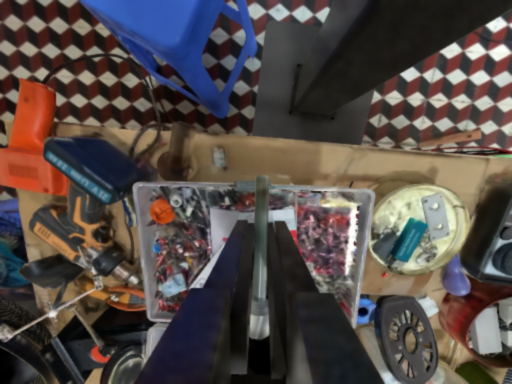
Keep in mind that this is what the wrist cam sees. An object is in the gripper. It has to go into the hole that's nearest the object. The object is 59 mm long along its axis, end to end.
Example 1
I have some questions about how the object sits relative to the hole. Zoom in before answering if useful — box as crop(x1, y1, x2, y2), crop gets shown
crop(130, 154, 360, 384)
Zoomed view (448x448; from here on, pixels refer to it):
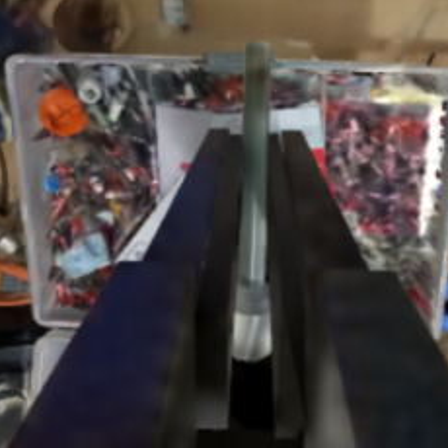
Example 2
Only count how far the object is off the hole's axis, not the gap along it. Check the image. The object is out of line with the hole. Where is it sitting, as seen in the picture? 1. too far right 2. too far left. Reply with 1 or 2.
2
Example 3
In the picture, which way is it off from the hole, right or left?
left
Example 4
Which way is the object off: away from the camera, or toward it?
toward
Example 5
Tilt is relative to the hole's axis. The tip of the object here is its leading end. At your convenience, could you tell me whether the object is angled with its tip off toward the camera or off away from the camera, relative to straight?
Toward
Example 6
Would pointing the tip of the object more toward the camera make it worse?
Yes
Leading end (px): (247, 345)
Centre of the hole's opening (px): (256, 394)
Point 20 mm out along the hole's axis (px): (262, 315)
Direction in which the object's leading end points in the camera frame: [-0.05, 1.00, 0.05]
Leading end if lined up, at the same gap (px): (261, 326)
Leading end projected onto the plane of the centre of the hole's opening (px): (243, 416)
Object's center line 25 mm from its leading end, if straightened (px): (253, 230)
